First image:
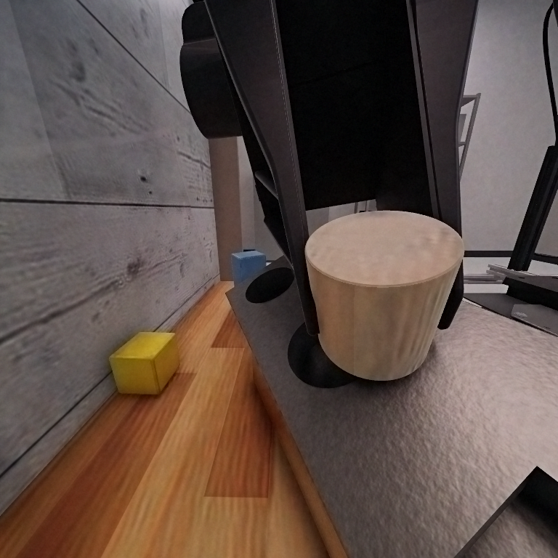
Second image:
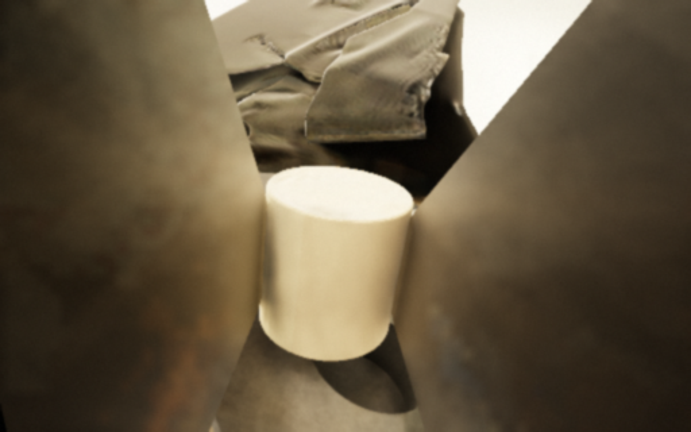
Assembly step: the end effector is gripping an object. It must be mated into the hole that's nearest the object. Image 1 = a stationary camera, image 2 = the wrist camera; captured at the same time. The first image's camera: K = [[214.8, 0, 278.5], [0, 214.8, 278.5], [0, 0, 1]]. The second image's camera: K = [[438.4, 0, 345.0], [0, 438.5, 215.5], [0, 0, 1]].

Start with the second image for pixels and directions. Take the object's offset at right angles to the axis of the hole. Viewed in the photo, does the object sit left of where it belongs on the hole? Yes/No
Yes
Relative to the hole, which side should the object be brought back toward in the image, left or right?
Right
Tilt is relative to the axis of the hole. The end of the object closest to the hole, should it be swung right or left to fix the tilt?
It should be swung left.
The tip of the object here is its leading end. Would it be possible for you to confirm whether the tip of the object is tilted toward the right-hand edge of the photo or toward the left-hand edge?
It is tilted toward the right-hand edge.
